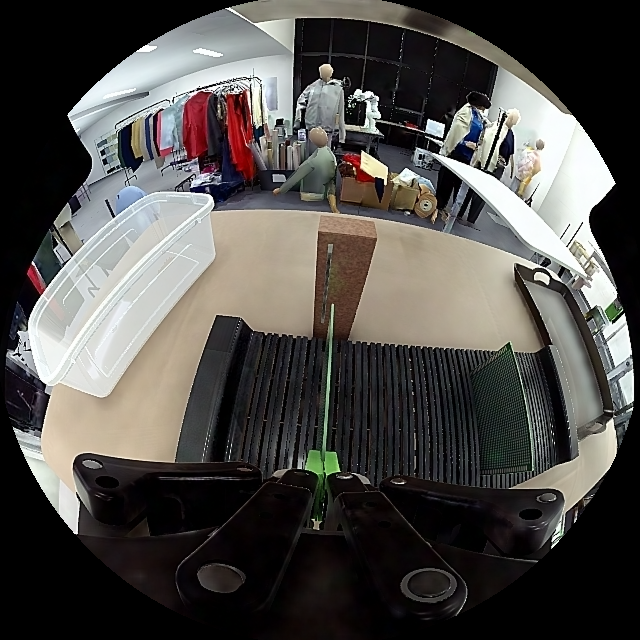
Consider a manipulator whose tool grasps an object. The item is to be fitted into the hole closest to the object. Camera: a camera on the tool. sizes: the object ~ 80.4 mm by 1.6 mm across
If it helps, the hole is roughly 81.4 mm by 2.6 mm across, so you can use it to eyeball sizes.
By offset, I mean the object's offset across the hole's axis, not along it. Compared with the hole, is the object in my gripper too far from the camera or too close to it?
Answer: It's too far from the camera.

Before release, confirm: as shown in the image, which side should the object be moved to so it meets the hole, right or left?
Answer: Left

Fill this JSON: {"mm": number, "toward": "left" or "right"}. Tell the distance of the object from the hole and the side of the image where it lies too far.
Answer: {"mm": 4.7, "toward": "right"}

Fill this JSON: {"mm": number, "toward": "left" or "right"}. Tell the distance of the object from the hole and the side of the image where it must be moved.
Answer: {"mm": 4.7, "toward": "left"}

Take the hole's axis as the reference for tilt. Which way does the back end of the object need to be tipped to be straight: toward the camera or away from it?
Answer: The back end needs to be tipped away from the camera.

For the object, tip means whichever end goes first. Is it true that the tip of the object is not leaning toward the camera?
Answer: Yes

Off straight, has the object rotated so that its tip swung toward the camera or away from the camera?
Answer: Away from the camera
